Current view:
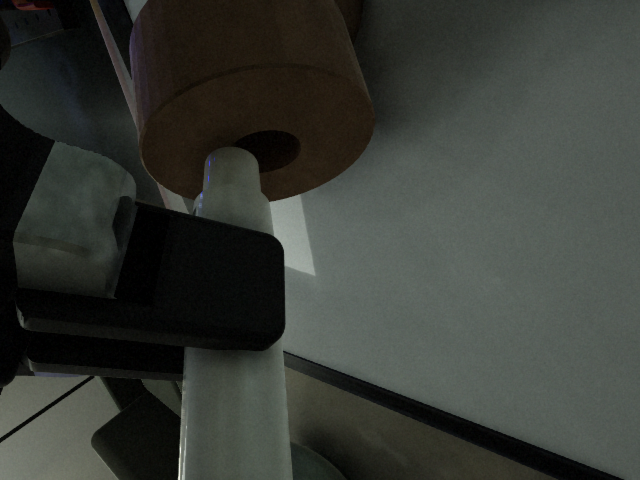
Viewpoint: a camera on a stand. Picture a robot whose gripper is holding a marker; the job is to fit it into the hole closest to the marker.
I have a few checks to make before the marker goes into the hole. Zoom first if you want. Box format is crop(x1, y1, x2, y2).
crop(20, 90, 410, 480)
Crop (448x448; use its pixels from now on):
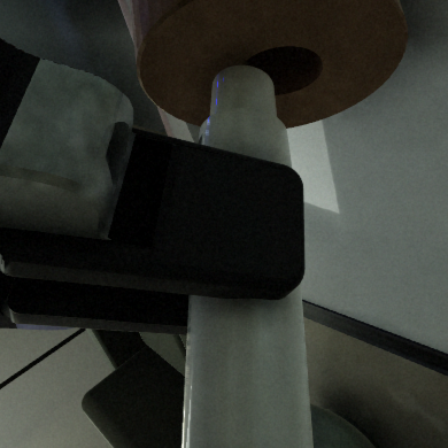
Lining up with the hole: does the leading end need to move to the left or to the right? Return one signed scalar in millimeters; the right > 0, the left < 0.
9
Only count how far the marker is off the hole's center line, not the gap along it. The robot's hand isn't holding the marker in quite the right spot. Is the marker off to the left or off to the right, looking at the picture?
It's off to the left.
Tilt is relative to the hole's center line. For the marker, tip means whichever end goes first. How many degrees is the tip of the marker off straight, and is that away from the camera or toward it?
12.8°, away from the camera
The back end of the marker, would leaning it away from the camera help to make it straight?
Yes
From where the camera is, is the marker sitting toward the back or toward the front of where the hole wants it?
front
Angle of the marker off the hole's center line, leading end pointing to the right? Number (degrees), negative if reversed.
6.2
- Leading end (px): x=243, y=84
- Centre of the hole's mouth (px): x=281, y=72
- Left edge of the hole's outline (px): x=238, y=79
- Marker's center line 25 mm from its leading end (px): x=244, y=181
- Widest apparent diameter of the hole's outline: 86 px
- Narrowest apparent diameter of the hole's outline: 47 px
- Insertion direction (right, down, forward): [-0.23, -0.92, 0.32]
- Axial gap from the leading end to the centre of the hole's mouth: 4 mm
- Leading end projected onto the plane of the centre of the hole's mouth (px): x=240, y=68
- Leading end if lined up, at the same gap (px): x=284, y=88
